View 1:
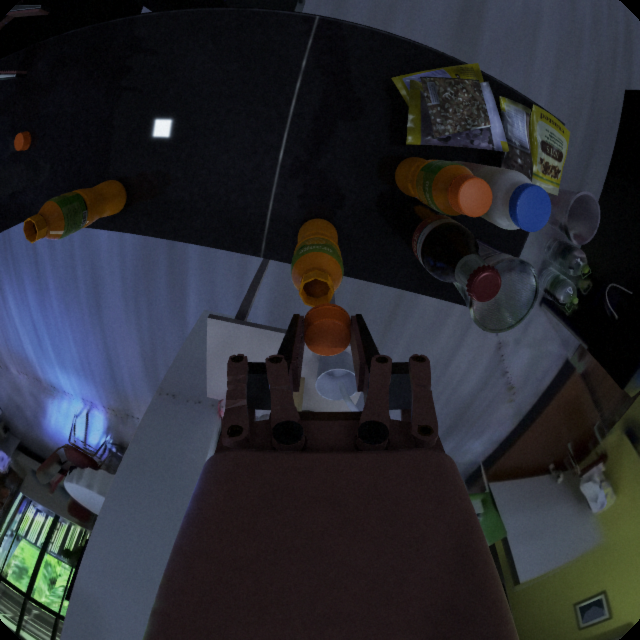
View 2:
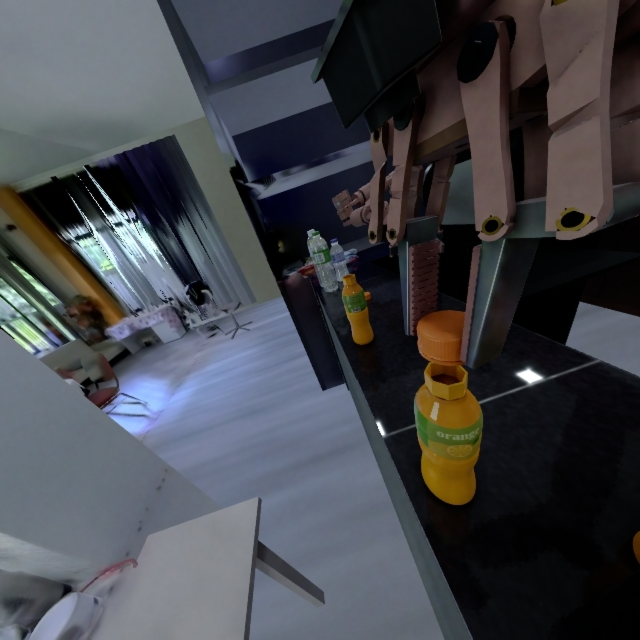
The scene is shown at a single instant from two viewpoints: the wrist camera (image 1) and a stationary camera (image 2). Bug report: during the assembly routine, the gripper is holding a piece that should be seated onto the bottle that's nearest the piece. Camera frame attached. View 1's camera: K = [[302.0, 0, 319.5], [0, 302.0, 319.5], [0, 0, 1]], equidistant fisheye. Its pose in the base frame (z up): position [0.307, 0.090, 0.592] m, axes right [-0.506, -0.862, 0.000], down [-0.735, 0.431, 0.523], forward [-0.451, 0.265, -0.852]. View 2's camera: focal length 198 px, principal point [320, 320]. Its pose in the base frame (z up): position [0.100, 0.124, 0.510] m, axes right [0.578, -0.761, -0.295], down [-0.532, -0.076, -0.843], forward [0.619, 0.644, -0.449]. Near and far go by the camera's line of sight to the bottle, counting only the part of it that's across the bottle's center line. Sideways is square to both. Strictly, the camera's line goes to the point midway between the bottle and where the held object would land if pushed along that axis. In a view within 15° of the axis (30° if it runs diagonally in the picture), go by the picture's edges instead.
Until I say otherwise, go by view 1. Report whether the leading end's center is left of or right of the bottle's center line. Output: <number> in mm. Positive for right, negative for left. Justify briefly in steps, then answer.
Leading end at [327, 323], bottle at [316, 293]
Gap along the axis ≈ 32.1 mm
Pushed straight on, it lands at [326, 301]
Its miss has a component of 9.9 px right
Scale that way ≈ 1.31 px/mm
Offset = 9.9 / 1.31 = 7.6 mm
Answer: 7.6
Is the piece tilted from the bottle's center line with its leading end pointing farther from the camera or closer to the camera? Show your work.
Leading end at [327, 323]
10 mm back along its center line: [327, 332]
If it were straight, that would be at [327, 331]
The difference has a component of 0.8 px farther from the camera
At about 1.28 px/mm, that's 0.8 / 1.28 = 0.6 mm
Its back end leans asin(0.6 / 10) = 3° that way, so its leading end points closer to the camera
Answer: closer
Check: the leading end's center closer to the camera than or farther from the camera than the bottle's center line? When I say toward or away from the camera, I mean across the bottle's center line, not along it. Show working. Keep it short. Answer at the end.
View 1: leading end at [327, 323], bottle at [316, 293]
View 2: leading end at [447, 346], bottle at [445, 372]
Let g be the gap along the axis, d the offset away from view 1's camera, and s the offset to the right in view 1
s ≈ 7.5 mm
In view 1 it looks 20.3 mm out along the axis: 0.45 g + 0.89 d - 0.03 s = 20.3
In view 2 it looks 15.4 mm out along the axis: 0.71 g - 0.55 d - 0.45 s = 15.4
Solving: g = 31.8 mm, d = 7.0 mm
Answer: farther
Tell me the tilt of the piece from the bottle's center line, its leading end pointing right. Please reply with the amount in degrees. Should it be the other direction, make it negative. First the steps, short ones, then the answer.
Leading end at [327, 323]
10 mm back along its center line: [327, 332]
If it were straight, that would be at [327, 331]
The difference has a component of 0.1 px left
At about 1.54 px/mm, that's 0.1 / 1.54 = 0.1 mm
Its back end leans asin(0.1 / 10) = 1° that way, so its leading end points right
Answer: 1
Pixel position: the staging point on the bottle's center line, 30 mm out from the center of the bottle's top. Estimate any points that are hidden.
[315, 312]
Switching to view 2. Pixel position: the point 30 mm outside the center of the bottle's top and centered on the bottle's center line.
[444, 339]
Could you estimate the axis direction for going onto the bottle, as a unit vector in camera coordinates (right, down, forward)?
[0.30, 0.84, 0.45]
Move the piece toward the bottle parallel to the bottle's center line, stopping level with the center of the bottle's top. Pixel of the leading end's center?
[447, 383]
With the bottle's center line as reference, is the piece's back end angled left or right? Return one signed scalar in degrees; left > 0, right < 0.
2
